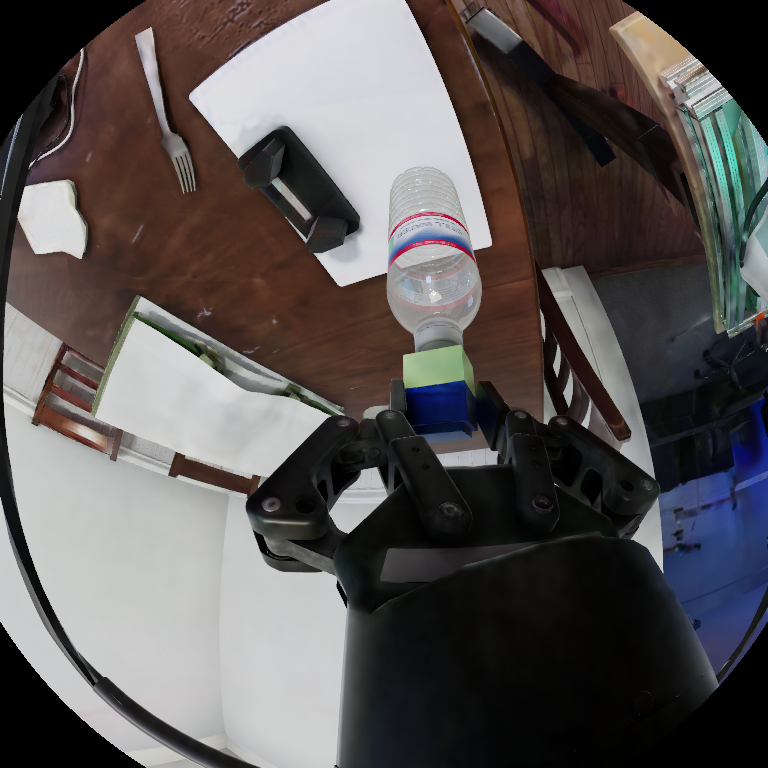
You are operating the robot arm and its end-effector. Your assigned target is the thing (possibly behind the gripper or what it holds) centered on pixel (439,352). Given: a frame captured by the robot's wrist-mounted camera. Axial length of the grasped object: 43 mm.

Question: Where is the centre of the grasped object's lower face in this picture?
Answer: (439, 361)

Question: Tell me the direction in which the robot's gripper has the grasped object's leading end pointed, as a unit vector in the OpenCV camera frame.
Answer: [0.01, -0.94, 0.34]

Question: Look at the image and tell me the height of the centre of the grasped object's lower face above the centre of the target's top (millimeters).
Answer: 5.6 mm

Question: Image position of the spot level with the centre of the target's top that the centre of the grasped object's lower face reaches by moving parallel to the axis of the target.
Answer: (439, 352)

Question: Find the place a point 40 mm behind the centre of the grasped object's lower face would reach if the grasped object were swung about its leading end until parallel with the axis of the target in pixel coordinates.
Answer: (443, 429)

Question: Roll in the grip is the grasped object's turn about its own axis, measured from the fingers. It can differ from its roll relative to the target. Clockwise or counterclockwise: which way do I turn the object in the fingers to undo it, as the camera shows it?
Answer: clockwise

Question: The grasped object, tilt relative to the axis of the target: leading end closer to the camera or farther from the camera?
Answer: Closer

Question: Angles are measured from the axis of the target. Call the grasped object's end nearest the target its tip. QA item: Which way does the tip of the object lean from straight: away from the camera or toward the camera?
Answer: The tip leans 8° toward the camera.
